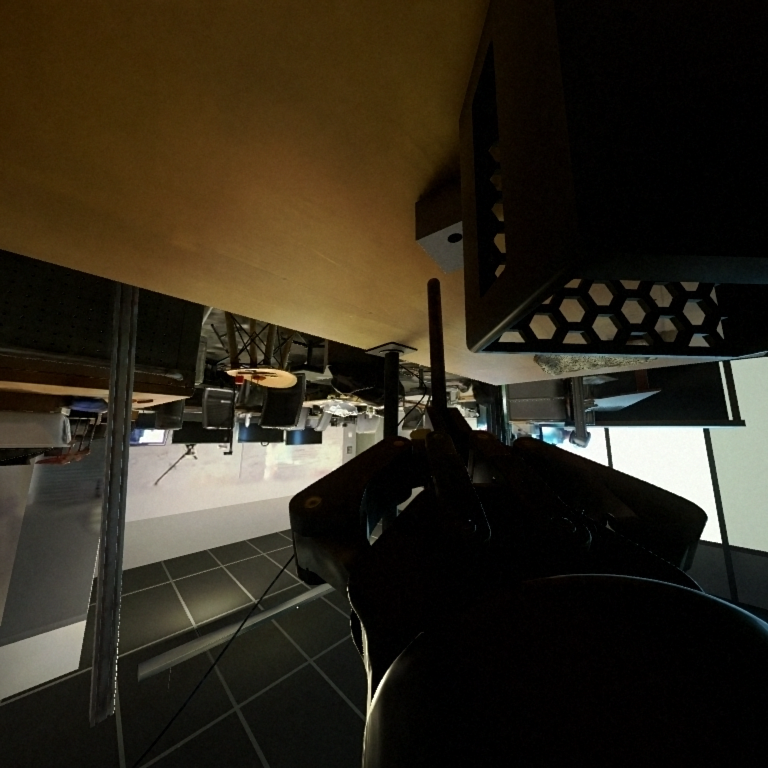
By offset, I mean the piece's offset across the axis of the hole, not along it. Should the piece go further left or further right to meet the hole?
right
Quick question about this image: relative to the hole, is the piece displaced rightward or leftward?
It's displaced leftward.
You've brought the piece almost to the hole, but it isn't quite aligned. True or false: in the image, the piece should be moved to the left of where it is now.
False
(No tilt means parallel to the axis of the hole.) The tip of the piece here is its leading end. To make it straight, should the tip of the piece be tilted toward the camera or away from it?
The tip should be tilted 8.3° toward the camera.
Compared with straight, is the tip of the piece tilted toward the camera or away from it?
The tip is tilted 8.3° away from the camera.
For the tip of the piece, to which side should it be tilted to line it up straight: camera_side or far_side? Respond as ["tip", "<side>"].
["tip", "camera_side"]
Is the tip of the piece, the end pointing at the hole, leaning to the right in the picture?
No
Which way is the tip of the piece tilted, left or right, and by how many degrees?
Left, 2.0 degrees
